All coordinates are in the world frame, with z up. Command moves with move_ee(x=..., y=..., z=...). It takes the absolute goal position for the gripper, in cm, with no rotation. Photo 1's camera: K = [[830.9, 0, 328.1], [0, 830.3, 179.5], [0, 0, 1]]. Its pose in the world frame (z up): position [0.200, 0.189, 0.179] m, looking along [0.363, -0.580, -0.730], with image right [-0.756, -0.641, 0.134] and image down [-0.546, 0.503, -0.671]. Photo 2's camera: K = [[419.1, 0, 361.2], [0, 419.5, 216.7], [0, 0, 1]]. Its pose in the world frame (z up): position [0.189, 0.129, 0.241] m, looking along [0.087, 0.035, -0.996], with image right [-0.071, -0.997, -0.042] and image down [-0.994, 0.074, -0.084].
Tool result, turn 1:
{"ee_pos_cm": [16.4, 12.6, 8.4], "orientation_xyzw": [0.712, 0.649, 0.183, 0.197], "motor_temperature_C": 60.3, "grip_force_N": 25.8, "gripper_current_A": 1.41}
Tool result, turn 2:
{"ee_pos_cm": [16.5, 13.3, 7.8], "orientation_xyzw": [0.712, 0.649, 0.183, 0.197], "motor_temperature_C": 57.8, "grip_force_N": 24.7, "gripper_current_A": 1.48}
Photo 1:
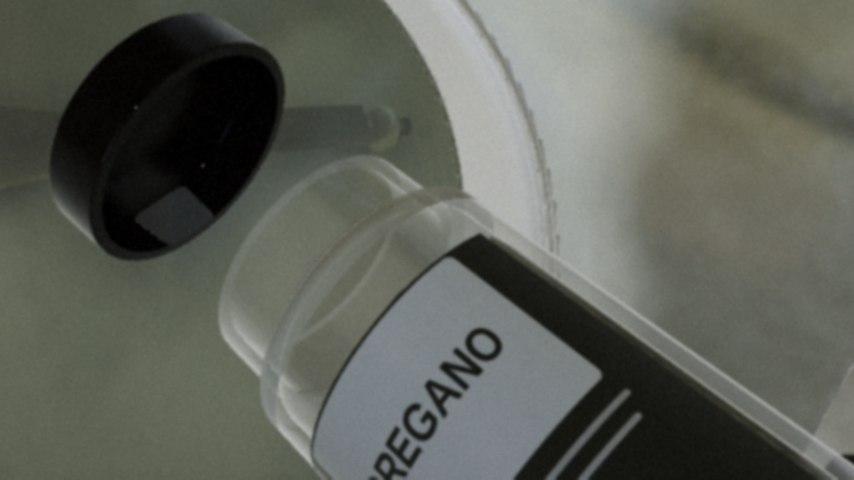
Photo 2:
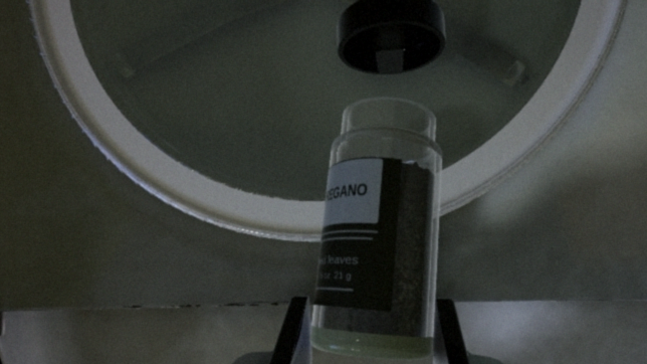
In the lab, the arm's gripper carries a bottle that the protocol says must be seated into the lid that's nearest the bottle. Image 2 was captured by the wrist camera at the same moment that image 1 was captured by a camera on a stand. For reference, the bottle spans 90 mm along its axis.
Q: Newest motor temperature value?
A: 57.8 C

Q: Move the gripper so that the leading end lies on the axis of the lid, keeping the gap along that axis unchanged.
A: move_ee(x=16.5, y=13.1, z=7.6)

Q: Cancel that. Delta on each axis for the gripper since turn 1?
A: [0.1, 0.7, -0.6]
